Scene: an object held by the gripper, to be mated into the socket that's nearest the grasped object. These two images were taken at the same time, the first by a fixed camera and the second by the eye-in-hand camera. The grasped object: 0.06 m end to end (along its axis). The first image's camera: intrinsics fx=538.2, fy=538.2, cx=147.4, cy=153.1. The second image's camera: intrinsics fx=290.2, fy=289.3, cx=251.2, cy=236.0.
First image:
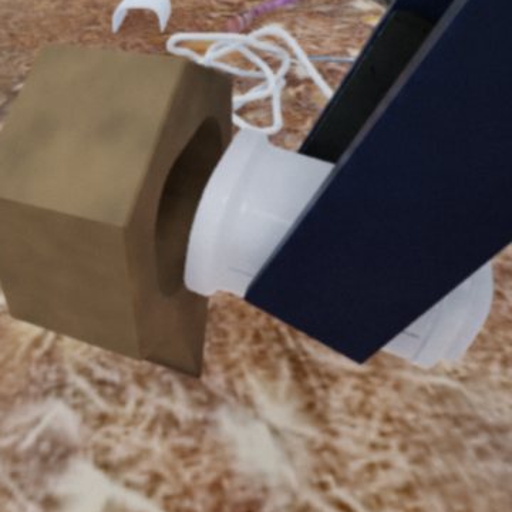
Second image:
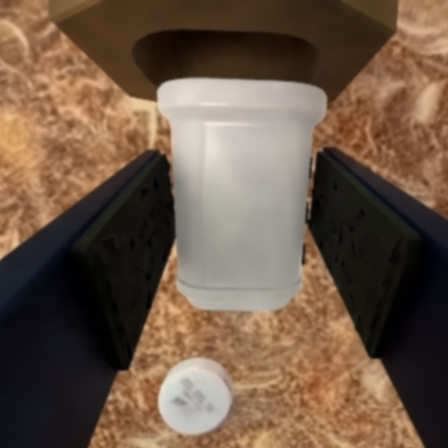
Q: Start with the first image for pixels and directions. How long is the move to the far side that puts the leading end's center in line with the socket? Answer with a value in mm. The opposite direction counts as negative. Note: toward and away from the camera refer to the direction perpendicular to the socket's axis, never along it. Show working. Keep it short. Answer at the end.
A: The first image: leading end at [216, 204], socket at [193, 203]
The second image: leading end at [243, 95], socket at [230, 73]
Let g be the gap along the axis, d the offset away from the first image's camera, and s the offset downward in the first image
s ≈ -0.9 mm
In the first image it looks 5.9 mm out along the axis: 0.96 g + 0.3 d = 5.9
In the second image it looks 3.5 mm across the axis (right is positive): 0.79 d - 0.61 s = 3.5
Solving: g = 5.0 mm, d = 3.7 mm
So: -3.7
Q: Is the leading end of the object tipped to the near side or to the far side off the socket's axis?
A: near side
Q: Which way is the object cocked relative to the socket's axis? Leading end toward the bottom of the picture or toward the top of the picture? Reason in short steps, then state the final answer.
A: Leading end at [216, 204]
50 mm back along its center line: [425, 274]
If it were straight, that would be at [434, 249]
The difference has a component of 26.9 px toward the bottom of the picture
At about 4.51 px/mm, that's 26.9 / 4.51 = 6.0 mm
Its rear end leans asin(6.0 / 50) = 7° that way, so its leading end points toward the top of the picture
So: up
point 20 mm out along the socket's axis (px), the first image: [272, 220]
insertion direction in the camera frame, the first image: [-0.91, -0.16, 0.39]
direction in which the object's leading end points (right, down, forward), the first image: [-0.90, -0.29, 0.31]
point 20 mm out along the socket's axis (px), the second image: [229, 150]
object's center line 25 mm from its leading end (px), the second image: [241, 187]
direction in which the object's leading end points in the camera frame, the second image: [0.03, -0.97, -0.26]
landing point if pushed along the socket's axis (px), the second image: [243, 76]
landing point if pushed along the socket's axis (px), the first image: [198, 201]
